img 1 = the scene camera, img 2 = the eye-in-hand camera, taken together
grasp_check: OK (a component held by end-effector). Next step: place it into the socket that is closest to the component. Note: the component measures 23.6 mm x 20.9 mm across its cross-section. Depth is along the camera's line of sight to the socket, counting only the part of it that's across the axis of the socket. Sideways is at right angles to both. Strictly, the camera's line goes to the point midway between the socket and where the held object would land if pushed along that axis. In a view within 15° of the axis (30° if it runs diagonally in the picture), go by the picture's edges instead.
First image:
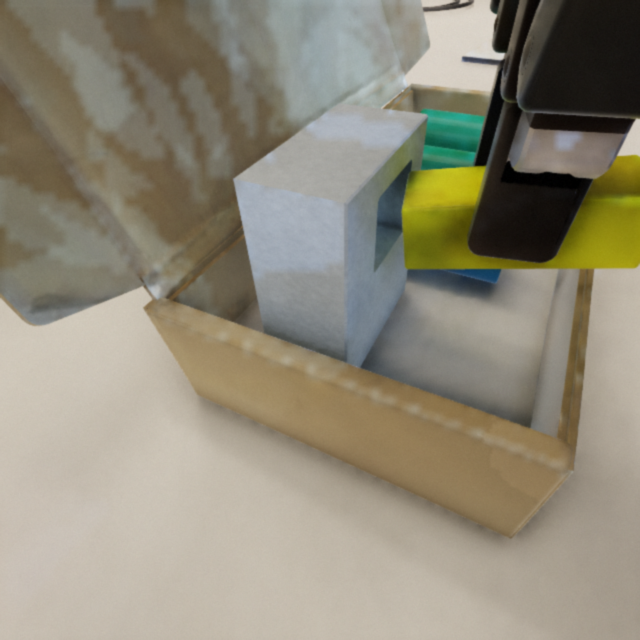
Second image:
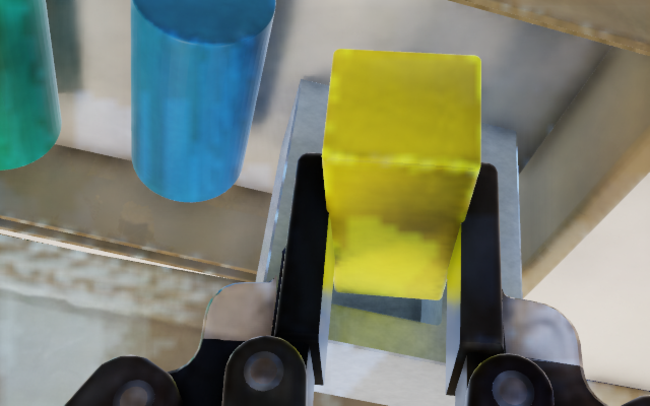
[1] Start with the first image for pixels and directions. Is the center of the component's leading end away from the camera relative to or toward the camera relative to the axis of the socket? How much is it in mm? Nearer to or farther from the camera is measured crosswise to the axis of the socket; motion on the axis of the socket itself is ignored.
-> away, 0.1 mm
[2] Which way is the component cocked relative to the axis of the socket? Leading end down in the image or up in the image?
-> down
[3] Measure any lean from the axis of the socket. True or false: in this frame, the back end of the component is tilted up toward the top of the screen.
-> True
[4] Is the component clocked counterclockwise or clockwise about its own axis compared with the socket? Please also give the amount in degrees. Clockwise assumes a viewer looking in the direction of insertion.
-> counterclockwise, 2°
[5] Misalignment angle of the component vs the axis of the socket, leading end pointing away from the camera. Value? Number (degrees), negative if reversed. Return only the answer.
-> -8
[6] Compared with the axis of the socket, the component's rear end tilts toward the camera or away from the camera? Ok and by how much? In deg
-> away, 8°
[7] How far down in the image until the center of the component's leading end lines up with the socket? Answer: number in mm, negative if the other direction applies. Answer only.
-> -0.2
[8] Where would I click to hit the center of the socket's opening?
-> (393, 216)
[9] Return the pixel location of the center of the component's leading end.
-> (406, 220)
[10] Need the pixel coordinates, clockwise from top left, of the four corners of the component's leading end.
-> (408, 169), (410, 228), (404, 270), (400, 209)
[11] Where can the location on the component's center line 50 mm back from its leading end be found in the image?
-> (594, 212)
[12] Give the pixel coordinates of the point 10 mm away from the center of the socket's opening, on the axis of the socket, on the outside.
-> (424, 223)
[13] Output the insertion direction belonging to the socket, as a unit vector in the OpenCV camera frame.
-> [-0.88, -0.30, 0.36]
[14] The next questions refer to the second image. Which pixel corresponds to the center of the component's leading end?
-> (390, 253)
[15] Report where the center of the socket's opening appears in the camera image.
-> (384, 263)
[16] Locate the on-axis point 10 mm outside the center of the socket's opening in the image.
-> (397, 242)
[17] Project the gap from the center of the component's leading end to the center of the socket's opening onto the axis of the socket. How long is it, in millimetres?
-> 4.4 mm
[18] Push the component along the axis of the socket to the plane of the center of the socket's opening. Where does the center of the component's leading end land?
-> (384, 262)
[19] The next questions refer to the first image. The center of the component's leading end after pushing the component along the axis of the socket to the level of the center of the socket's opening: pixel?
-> (392, 217)
